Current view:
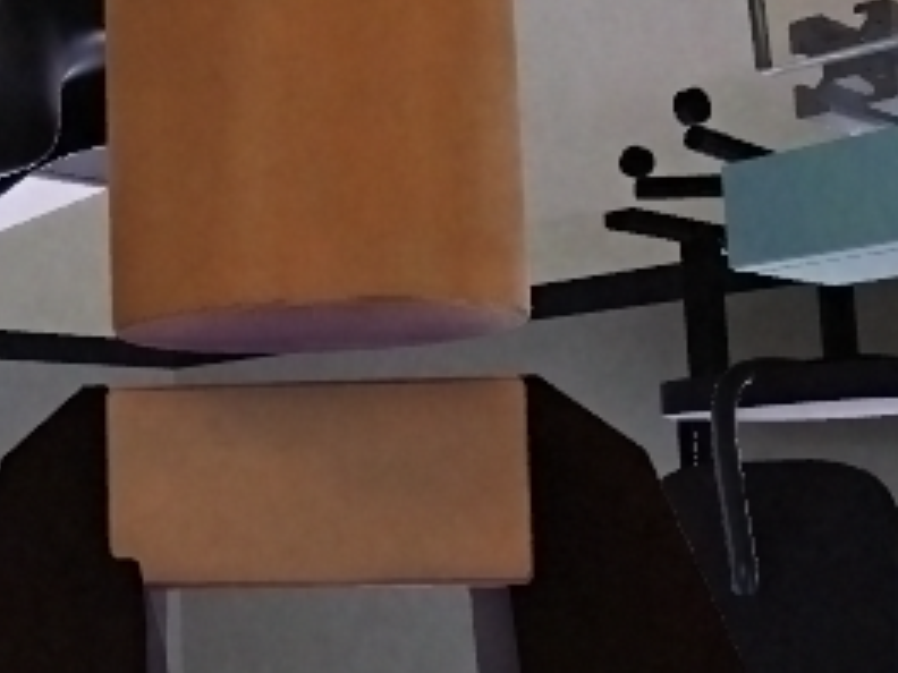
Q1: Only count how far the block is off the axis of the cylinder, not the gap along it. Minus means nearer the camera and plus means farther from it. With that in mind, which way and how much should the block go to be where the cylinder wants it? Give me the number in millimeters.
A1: -16.7 mm

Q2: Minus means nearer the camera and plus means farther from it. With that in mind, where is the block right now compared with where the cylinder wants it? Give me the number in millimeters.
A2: +16.7 mm

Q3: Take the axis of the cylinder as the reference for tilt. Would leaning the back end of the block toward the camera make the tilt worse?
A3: Yes

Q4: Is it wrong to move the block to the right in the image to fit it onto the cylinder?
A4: No

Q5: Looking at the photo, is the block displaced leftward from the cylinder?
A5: Yes
